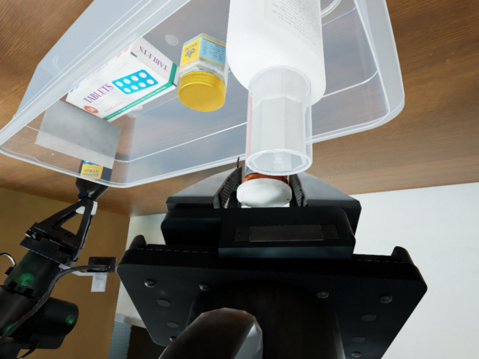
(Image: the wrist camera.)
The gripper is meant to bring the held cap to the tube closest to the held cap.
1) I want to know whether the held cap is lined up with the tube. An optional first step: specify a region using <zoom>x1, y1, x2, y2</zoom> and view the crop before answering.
<zoom>210, 140, 310, 240</zoom>
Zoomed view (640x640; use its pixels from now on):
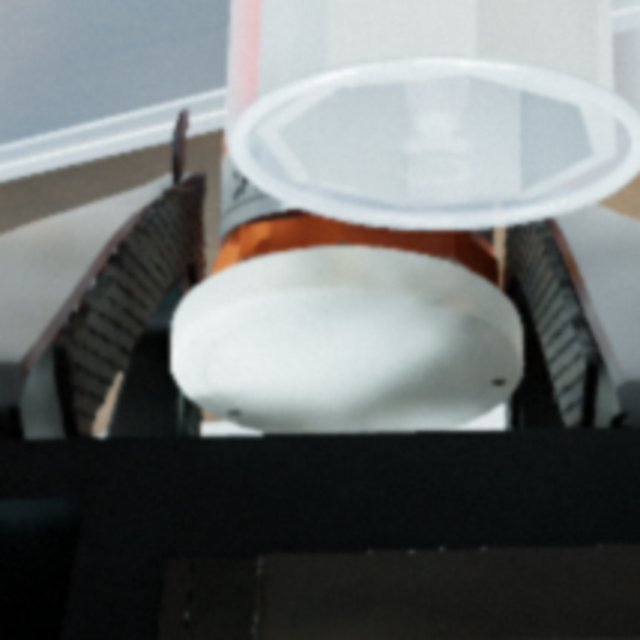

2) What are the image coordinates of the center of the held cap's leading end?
[345, 330]

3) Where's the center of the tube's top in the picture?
[353, 291]

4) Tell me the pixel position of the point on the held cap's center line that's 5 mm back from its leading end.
[345, 375]

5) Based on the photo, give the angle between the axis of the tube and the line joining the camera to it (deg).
72°

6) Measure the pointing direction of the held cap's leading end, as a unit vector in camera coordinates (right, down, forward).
[0.05, -0.87, 0.49]

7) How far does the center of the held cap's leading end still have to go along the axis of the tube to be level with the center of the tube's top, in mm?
4.8 mm

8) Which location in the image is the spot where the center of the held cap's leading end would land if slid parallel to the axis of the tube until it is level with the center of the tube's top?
[346, 283]

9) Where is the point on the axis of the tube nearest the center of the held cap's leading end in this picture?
[352, 336]

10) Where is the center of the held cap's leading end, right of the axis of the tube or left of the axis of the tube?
Left

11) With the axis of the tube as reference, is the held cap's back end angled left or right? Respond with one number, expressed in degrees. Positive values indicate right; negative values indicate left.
1

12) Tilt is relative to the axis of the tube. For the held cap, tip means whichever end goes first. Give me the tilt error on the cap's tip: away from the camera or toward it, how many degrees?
Away from the camera, 10°

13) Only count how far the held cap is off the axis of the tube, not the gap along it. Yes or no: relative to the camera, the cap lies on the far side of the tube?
No
